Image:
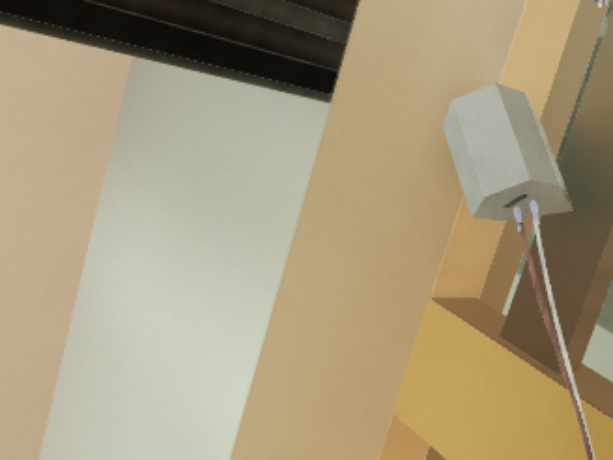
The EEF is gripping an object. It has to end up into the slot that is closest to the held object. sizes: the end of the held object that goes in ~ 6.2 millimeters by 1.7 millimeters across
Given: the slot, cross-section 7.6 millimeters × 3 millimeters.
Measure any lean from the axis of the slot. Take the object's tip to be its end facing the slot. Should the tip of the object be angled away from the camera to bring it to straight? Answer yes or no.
no

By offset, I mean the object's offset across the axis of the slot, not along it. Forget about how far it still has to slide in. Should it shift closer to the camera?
No

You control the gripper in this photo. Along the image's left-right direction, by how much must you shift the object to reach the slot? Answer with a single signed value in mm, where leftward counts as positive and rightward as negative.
+2 mm

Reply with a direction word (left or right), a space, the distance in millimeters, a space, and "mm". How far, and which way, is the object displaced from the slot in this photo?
right 2 mm

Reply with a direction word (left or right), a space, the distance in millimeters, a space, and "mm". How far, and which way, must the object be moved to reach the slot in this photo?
left 2 mm

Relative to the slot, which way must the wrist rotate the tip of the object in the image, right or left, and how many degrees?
Left, 4.7 degrees

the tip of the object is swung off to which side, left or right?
right

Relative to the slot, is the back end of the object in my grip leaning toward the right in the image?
No
